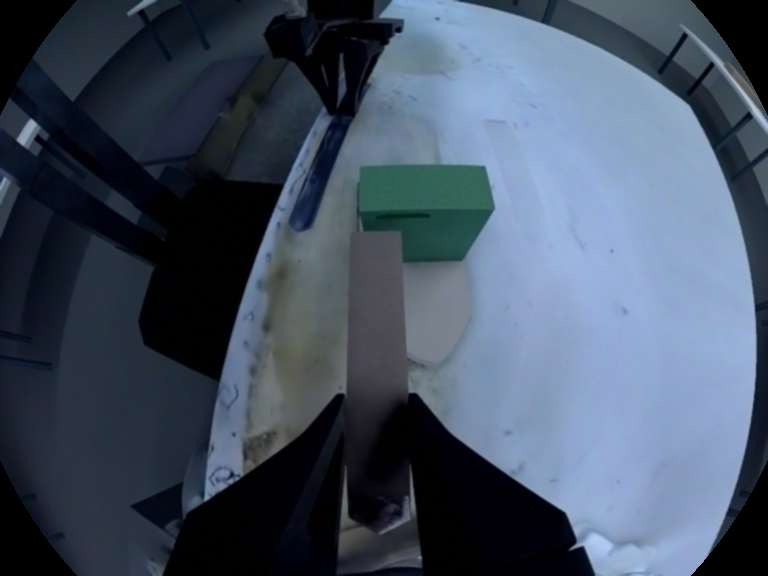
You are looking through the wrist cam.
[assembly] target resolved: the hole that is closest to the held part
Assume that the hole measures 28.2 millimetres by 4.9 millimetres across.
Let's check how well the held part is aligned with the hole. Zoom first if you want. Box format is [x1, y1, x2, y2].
[290, 200, 520, 430]
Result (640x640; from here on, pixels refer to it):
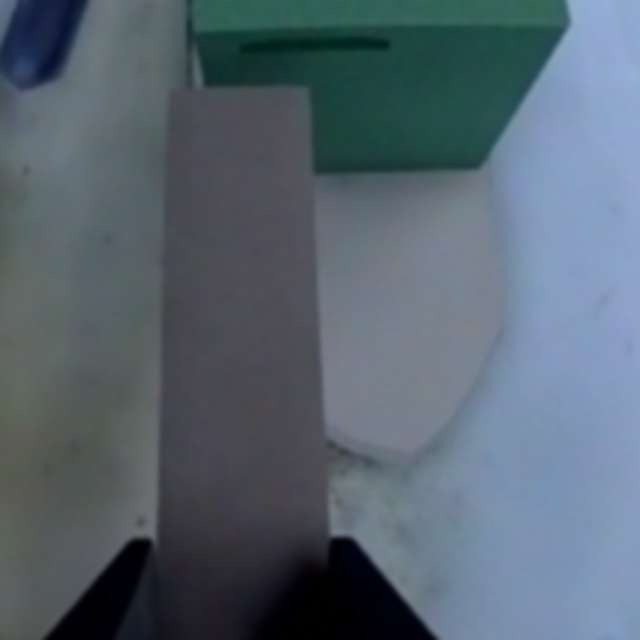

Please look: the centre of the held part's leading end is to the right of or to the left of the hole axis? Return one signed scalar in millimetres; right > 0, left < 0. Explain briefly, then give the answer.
Leading end at (238, 89), hole at (314, 44)
Gap along the axis ≈ 9.1 mm
Pushed straight in, it lands at (238, 45)
Its miss has a component of 76.2 px left
Scale that way ≈ 5.45 px/mm
Offset = 76.2 / 5.45 = 14.0 mm
So: -14.0

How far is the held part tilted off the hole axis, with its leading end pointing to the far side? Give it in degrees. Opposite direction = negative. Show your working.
If it were straight, the held part would be seen about 64° from end-on
It's seen about 54° from end-on
Its rear end leans 64 - 54 = 10° to the near side, so its leading end points to the far side
So: 10

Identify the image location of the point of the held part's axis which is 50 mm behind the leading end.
(241, 361)

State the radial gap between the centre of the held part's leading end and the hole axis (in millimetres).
14.0 mm
